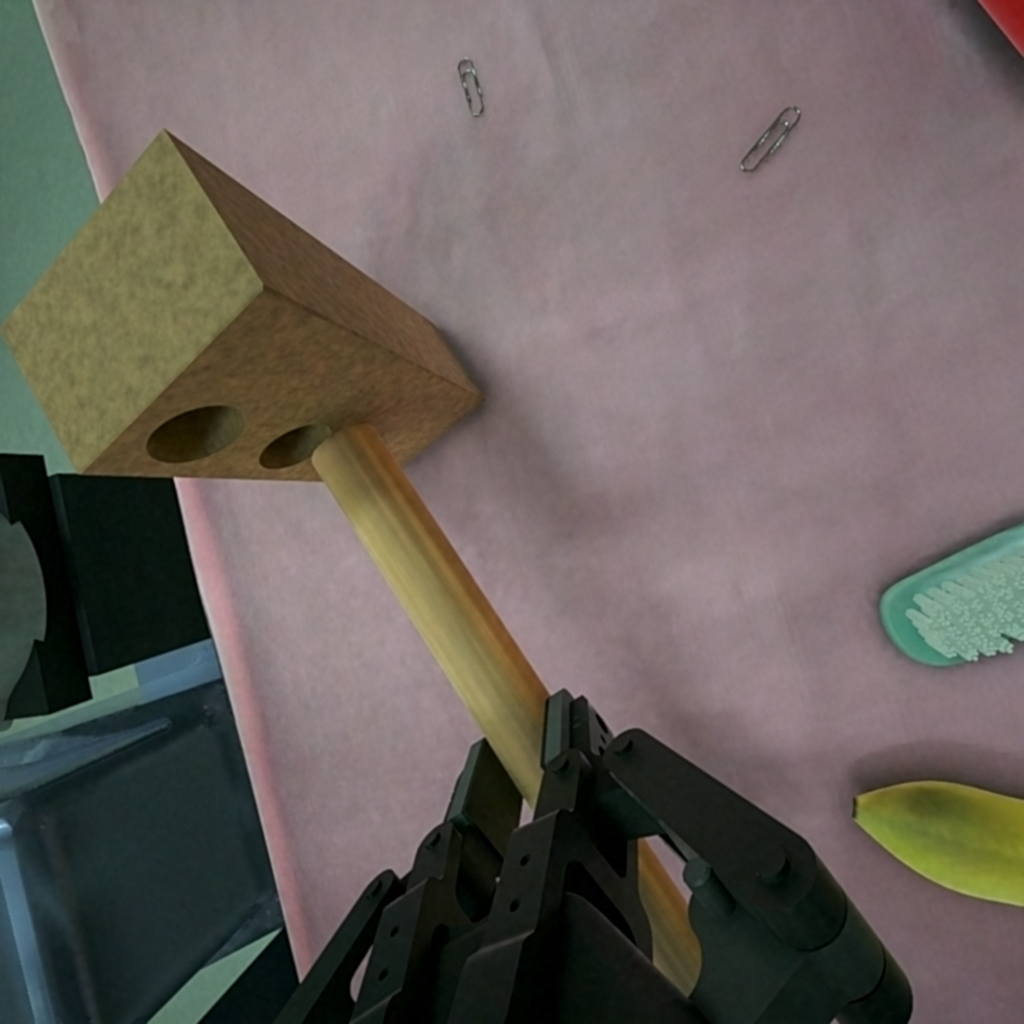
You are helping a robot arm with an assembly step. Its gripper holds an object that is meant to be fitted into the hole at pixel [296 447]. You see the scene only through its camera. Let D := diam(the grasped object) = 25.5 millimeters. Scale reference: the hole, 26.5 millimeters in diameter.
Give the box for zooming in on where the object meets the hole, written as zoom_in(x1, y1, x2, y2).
zoom_in(110, 310, 500, 700)
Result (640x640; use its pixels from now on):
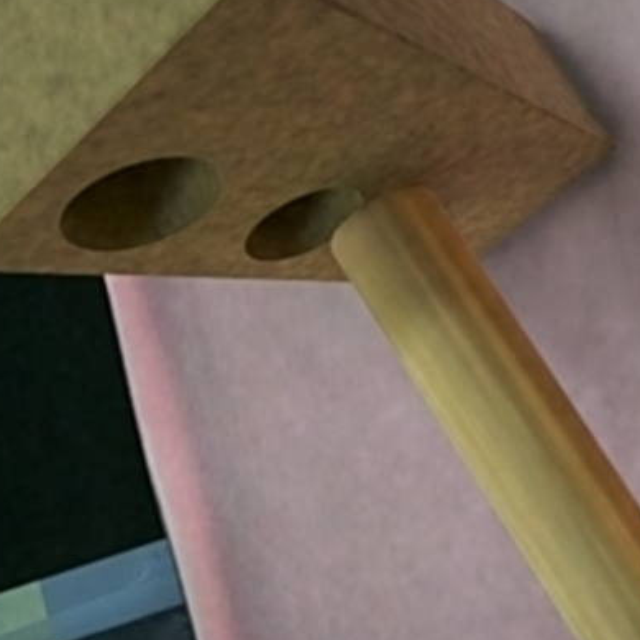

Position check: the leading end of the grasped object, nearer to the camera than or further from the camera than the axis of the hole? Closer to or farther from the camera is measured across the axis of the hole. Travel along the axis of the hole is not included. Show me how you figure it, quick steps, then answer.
Leading end at [382, 220], hole at [305, 225]
Gap along the axis ≈ 6.8 mm
Pushed straight in, it lands at [366, 195]
Its miss has a component of 2.4 px further from the camera
Scale that way ≈ 2.02 px/mm
Offset = 2.4 / 2.02 = 1.2 mm
Answer: further

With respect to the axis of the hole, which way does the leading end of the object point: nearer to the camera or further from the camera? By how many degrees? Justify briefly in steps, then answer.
If it were straight, the object would be seen about 67° from end-on
It's seen about 67° from end-on
Its rear end leans 67 - 67 = 0°
Answer: 0°

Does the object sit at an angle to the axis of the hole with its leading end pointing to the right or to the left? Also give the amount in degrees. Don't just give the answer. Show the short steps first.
Leading end at [382, 220]
50 mm back along its center line: [504, 408]
If it were straight, that would be at [502, 409]
The difference has a component of 2.3 px to the right
At about 4.78 px/mm, that's 2.3 / 4.78 = 0.5 mm
Its rear end leans asin(0.5 / 50) = 1° that way, so its leading end points to the left
Answer: 1° left
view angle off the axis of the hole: 65°
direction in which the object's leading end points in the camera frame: [-0.56, -0.82, 0.12]
